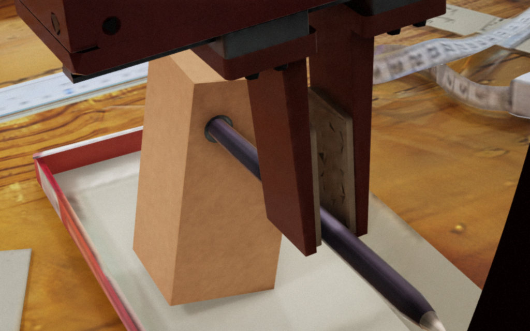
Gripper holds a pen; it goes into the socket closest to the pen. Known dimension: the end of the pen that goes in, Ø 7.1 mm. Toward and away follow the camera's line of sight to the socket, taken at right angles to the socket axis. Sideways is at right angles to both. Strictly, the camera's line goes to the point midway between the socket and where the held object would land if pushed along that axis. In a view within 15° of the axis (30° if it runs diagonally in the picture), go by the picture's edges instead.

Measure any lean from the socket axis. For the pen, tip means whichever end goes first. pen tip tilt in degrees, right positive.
-4
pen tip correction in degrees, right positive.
4
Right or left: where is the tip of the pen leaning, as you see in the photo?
left
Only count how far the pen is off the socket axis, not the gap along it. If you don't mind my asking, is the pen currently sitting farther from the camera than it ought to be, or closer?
closer
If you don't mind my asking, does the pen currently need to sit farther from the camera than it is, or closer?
farther
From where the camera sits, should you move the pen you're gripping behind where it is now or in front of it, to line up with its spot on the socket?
Behind
